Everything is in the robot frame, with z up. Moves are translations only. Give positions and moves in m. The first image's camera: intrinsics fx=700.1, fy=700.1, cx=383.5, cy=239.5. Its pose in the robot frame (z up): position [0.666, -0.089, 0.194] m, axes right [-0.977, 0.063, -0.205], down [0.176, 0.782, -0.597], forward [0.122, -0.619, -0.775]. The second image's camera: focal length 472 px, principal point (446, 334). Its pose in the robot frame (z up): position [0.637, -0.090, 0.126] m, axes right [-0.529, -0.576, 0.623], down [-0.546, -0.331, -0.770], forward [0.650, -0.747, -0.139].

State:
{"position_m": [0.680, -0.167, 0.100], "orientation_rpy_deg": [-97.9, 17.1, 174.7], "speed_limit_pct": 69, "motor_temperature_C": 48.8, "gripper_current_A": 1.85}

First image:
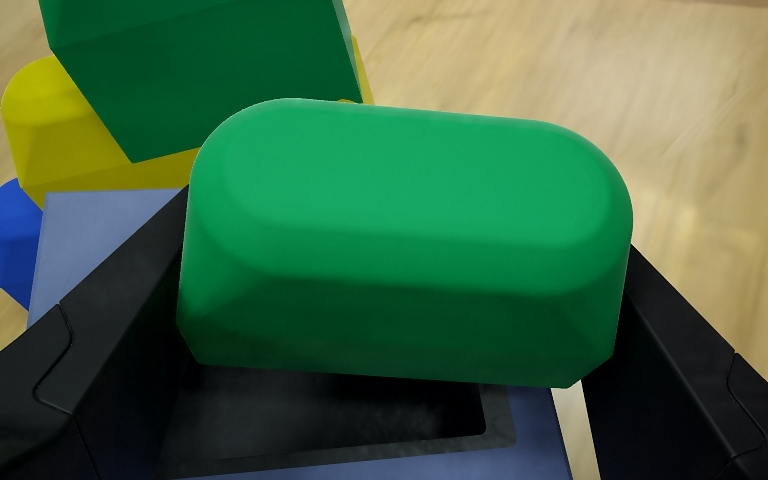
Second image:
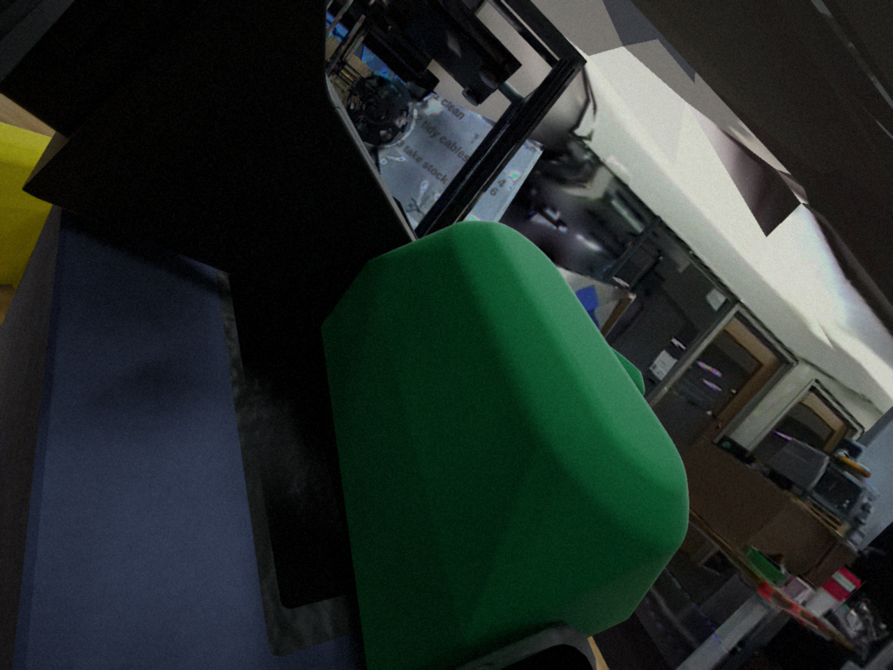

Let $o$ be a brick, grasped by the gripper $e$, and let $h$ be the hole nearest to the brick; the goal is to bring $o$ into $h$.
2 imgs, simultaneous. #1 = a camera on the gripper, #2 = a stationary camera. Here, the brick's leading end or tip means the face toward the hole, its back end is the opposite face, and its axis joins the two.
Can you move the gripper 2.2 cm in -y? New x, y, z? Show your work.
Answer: Now at [0.680, -0.167, 0.100]
Move by [0.000, -0.022, 0.000]
x: 0.680 + 0.000 = 0.680
y: -0.167 - 0.022 = -0.189
z: 0.100 + 0.000 = 0.100
So: [0.680, -0.189, 0.100]

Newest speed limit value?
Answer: 69%

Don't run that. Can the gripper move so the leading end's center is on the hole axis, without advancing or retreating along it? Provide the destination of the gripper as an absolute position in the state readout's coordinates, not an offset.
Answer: [0.696, -0.157, 0.104]
